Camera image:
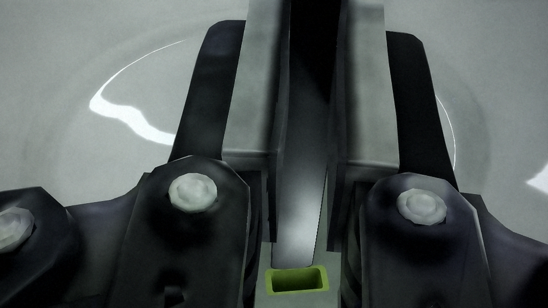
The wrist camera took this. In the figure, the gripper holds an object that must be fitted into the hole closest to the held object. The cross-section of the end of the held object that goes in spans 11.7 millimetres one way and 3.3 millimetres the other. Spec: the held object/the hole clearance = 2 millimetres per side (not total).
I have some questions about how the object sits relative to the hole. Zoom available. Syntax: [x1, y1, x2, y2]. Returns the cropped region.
[160, 78, 390, 308]
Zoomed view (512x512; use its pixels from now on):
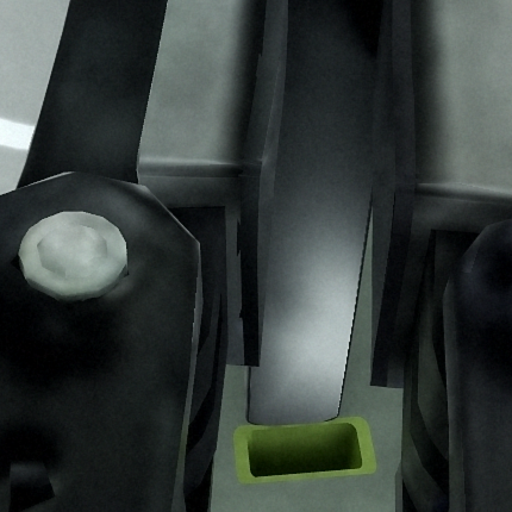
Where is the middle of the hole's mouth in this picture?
(304, 449)
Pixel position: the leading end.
(291, 414)
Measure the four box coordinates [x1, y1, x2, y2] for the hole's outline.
[246, 422, 363, 477]
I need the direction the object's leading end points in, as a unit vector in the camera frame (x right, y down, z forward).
[-0.03, 0.76, 0.65]
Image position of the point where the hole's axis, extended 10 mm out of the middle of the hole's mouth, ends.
(307, 410)
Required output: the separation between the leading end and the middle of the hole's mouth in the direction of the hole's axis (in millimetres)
24 mm
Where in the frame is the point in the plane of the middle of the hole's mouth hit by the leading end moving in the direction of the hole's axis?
(284, 510)
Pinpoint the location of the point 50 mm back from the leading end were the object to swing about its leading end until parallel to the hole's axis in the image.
(311, 95)
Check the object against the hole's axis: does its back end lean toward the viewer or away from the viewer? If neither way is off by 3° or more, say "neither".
Away
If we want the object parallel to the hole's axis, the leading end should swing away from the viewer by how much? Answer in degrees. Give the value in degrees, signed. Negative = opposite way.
4
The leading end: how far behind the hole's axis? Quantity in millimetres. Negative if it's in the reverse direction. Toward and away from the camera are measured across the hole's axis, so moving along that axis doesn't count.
-9
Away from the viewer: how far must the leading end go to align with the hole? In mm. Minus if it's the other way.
9
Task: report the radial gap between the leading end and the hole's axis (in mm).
10 mm
